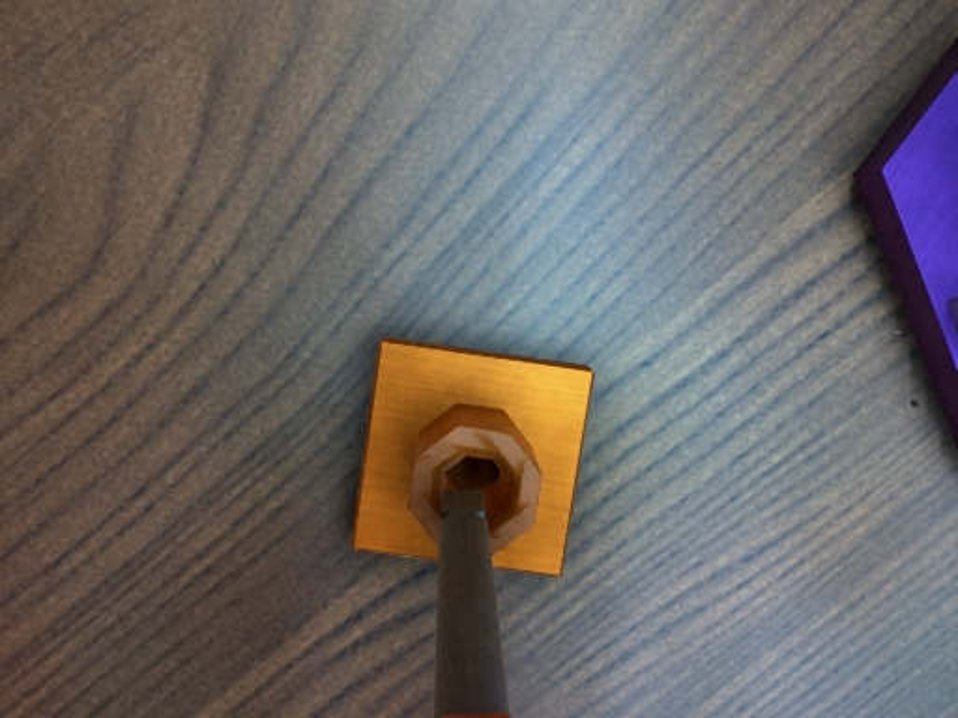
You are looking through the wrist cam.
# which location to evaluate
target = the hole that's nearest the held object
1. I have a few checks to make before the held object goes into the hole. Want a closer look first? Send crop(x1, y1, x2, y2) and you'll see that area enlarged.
crop(380, 410, 590, 620)
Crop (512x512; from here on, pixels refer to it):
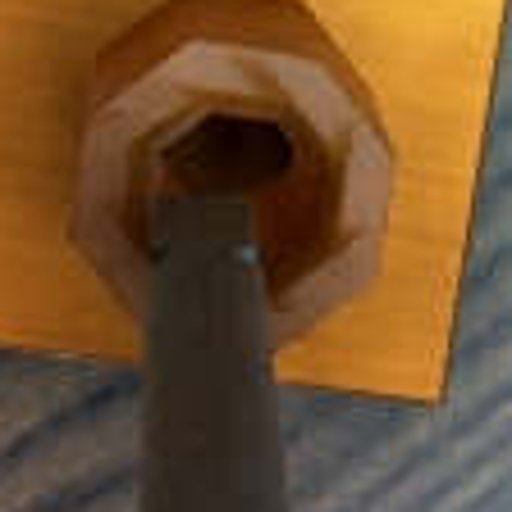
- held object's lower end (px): (202, 228)
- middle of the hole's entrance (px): (233, 199)
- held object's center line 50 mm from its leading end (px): (213, 493)
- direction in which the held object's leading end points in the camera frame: [-0.03, -0.19, 0.98]
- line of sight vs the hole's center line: 15°
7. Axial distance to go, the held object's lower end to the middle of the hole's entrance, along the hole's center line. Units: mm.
Unclear from nearly end-on: probably 0 to 12 mm. A look from the side would help.
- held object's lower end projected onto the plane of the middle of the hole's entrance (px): (202, 225)
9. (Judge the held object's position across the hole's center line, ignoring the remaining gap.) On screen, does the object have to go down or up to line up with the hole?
Up
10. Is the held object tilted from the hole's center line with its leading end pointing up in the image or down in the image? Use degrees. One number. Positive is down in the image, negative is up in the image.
-4
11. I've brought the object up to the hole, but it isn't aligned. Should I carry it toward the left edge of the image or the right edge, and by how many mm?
The right edge, 3 mm
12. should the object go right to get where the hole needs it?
yes
